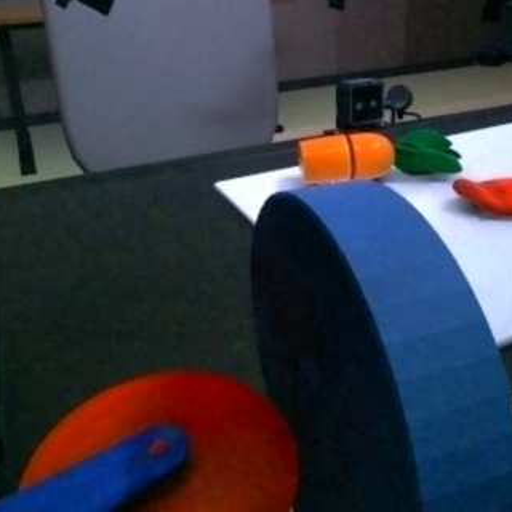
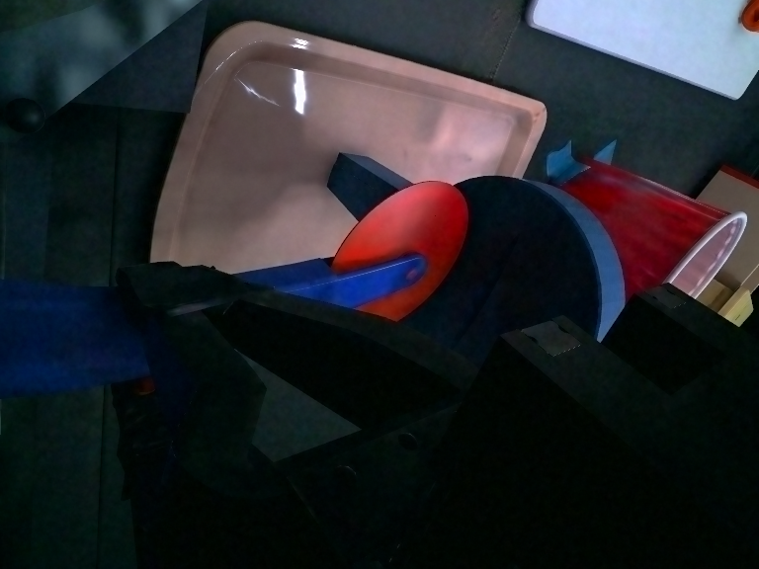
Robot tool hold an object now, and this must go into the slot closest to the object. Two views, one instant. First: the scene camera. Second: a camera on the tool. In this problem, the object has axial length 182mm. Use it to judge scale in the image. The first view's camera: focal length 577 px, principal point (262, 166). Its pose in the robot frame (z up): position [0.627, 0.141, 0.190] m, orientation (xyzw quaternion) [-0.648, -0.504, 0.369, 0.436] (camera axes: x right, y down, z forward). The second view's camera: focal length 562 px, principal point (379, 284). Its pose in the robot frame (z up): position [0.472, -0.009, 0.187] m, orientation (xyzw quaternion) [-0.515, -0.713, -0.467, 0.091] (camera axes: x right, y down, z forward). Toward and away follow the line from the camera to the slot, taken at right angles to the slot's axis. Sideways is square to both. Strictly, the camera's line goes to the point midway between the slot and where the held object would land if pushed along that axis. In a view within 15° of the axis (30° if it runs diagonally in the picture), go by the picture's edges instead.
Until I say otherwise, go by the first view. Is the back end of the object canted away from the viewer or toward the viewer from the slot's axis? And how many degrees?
4° toward

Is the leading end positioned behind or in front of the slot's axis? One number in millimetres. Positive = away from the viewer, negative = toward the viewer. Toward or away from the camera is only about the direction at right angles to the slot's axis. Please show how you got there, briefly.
The first view: leading end at (282, 417), slot at (309, 388)
The second view: leading end at (459, 252), slot at (482, 296)
Let g be the gap along the axis, d the offset away from the first view's camera, and s the offset downward in the first view
s ≈ 4.4 mm
In the first view it looks 8.0 mm out along the axis: 0.96 g + 0.28 d = 8.0
In the second view it looks -17.1 mm across the axis (down is positive): -1.0 d + 0.06 s = -17.1
Solving: g = 3.3 mm, d = 17.4 mm
Answer: 17.4

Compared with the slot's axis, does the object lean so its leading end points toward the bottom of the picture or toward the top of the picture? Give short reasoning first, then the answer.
Leading end at (282, 417)
30 mm back along its center line: (161, 468)
If it were straight, that would be at (157, 453)
The difference has a component of 15.4 px toward the bottom of the picture
At about 4.95 px/mm, that's 15.4 / 4.95 = 3.1 mm
Its back end leans asin(3.1 / 30) = 6° that way, so its leading end points toward the top of the picture
Answer: up

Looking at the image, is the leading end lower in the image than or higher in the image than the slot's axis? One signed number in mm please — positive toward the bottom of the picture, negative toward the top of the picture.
4.4

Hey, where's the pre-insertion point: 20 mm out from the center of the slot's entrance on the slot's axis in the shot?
(220, 413)

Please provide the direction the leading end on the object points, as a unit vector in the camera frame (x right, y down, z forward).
[0.90, -0.20, 0.39]

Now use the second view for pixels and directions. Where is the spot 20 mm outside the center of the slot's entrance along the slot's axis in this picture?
(448, 300)

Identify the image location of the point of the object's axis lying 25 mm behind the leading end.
(410, 259)

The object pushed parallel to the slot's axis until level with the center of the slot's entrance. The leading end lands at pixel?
(464, 252)

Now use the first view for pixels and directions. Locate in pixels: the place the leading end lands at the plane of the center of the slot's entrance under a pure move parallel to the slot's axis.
(294, 414)

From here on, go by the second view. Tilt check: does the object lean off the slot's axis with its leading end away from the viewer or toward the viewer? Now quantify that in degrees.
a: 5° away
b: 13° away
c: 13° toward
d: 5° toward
d

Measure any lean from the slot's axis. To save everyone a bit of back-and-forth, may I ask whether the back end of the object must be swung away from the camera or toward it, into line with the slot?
Toward
